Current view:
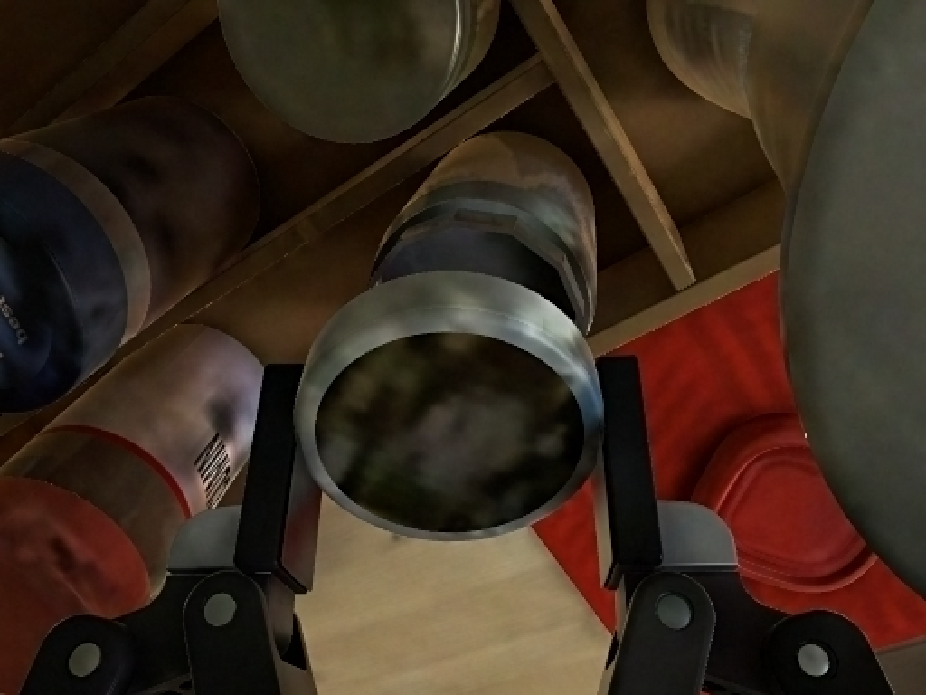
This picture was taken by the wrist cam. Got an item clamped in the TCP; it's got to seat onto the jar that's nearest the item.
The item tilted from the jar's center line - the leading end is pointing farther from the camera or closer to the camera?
closer
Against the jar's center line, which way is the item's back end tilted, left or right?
right
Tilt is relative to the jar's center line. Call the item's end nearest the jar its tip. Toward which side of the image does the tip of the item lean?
Left
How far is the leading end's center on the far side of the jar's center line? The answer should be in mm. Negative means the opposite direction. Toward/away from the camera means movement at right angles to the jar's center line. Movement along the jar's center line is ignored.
+0.2
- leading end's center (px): (451, 397)
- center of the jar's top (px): (471, 327)
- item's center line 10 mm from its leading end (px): (450, 435)
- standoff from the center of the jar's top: 29.2 mm
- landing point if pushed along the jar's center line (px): (472, 328)
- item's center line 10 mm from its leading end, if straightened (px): (442, 427)
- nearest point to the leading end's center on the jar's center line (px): (450, 396)
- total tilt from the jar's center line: 13°
